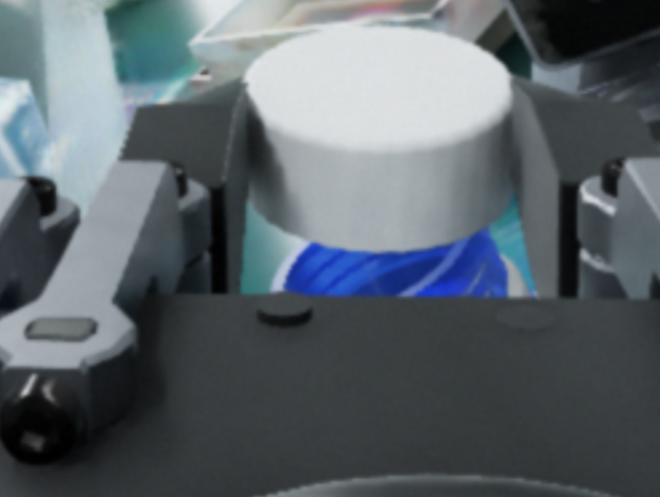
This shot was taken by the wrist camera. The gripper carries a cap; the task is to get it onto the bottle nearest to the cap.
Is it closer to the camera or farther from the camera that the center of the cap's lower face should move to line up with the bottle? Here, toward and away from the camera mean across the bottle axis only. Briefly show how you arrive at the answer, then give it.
Leading end at [378, 180], bottle at [370, 254]
Gap along the axis ≈ 8.1 mm
Pushed straight on, it lands at [401, 229]
Its miss has a component of 8.1 px farther from the camera
Scale that way ≈ 3.52 px/mm
Offset = 8.1 / 3.52 = 2.3 mm
Answer: Closer
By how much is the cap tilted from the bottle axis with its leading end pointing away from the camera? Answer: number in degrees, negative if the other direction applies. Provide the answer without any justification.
7
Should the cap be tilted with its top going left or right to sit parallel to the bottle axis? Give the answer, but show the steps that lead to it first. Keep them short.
Leading end at [378, 180]
10 mm back along its center line: [378, 114]
If it were straight, that would be at [348, 119]
The difference has a component of 29.1 px right
At about 7.46 px/mm, that's 29.1 / 7.46 = 3.9 mm
Its top leans asin(3.9 / 10) = 23° that way, so its leading end points left
Answer: Left
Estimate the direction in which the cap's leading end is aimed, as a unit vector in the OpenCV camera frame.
[0.02, 0.95, 0.32]
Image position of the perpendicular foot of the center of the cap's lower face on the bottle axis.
[346, 204]
